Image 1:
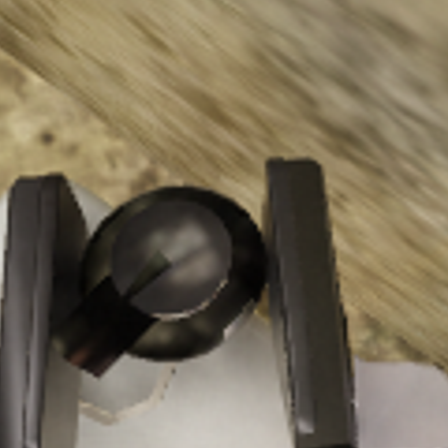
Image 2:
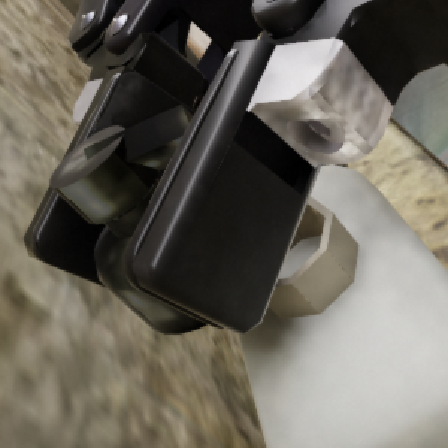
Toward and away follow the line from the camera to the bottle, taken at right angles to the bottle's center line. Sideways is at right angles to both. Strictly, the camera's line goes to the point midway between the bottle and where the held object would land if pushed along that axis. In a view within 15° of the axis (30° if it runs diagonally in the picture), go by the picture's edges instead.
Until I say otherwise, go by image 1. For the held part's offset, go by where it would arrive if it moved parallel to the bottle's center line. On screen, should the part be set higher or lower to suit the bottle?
lower
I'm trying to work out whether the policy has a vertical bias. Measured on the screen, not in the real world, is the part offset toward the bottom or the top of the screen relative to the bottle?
Top
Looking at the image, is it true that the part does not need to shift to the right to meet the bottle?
Yes
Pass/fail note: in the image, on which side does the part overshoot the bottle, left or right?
Right
